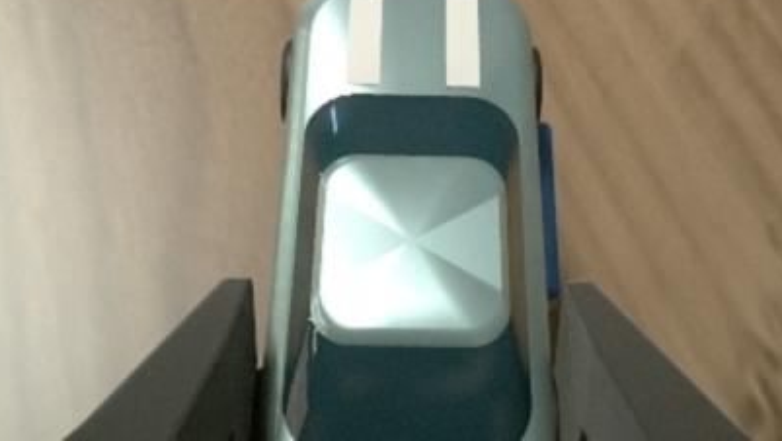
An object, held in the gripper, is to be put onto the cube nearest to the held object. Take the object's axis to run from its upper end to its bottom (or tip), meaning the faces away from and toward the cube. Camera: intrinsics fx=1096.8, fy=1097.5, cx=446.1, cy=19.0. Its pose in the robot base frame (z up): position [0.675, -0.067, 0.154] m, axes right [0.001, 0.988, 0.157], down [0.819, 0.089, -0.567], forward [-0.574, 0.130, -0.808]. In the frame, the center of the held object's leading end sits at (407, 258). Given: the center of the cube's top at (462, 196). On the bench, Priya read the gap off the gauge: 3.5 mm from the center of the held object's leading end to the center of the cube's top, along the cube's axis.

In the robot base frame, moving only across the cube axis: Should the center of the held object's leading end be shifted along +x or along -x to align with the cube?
-x
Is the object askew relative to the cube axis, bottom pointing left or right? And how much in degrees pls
6° right
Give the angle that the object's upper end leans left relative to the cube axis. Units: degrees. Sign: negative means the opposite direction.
6
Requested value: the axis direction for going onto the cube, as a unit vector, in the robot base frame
[0.00, 0.00, -1.00]
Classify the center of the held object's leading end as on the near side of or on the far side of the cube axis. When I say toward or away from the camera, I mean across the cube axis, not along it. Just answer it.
near side
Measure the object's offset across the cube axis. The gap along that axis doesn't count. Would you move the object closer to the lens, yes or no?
No
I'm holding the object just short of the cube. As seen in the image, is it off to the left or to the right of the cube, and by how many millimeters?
To the left, 3.9 mm
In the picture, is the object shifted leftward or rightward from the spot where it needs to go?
It's shifted leftward.
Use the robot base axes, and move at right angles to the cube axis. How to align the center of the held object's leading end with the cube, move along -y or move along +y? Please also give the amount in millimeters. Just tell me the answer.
7.5 mm +y
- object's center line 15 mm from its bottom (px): (411, 203)
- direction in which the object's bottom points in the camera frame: [-0.06, 0.58, 0.82]
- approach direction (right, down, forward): [-0.16, 0.57, 0.81]
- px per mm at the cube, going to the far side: 6.9
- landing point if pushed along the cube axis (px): (403, 269)
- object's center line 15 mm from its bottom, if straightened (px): (425, 204)
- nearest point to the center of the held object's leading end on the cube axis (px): (467, 183)
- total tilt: 6°
